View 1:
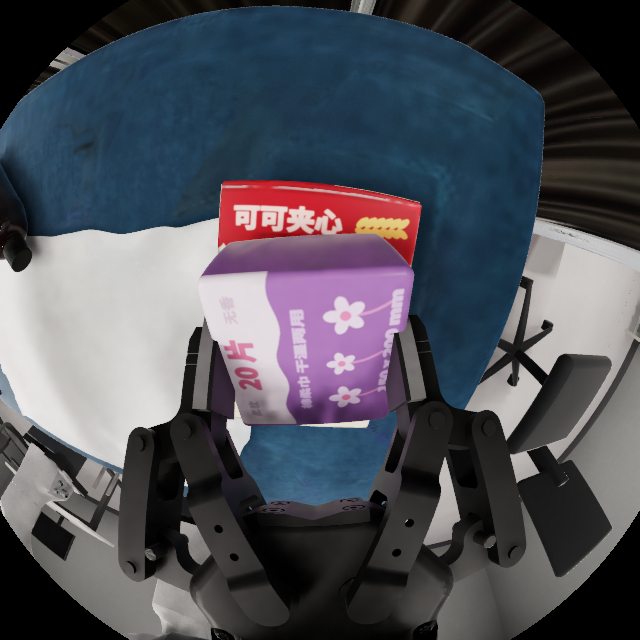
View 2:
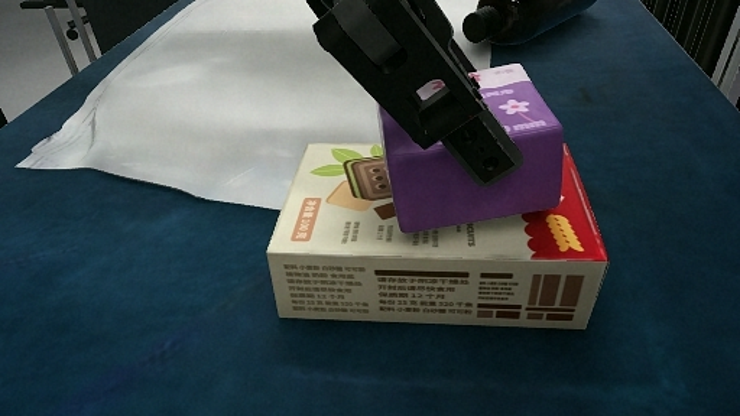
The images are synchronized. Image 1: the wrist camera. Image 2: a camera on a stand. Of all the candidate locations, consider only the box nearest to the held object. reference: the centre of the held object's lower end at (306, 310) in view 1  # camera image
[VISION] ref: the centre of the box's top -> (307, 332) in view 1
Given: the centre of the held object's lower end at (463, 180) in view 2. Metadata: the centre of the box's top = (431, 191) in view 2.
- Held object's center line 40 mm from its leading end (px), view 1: (305, 366)
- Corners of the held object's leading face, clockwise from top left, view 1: (223, 242), (380, 232), (370, 362), (252, 368)
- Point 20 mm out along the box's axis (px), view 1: (306, 352)
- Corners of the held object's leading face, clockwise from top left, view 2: (385, 156), (519, 131), (561, 209), (395, 238)
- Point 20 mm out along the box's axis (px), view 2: (432, 158)
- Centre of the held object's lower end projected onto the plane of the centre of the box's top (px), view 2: (462, 190)
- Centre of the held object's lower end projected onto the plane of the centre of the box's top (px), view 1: (306, 305)
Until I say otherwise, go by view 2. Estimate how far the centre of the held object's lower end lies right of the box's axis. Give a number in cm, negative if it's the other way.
1.54
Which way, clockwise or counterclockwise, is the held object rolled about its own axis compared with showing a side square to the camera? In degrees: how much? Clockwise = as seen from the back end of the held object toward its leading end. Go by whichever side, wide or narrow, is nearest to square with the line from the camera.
Counterclockwise, 7 degrees
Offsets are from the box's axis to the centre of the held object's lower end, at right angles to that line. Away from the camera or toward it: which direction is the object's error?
Away from the camera.
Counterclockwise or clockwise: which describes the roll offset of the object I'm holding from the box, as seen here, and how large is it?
Counterclockwise, 9°.
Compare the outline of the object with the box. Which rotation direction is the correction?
Clockwise
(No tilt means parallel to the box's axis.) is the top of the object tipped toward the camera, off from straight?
yes
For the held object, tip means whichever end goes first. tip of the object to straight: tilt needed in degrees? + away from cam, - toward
-2°
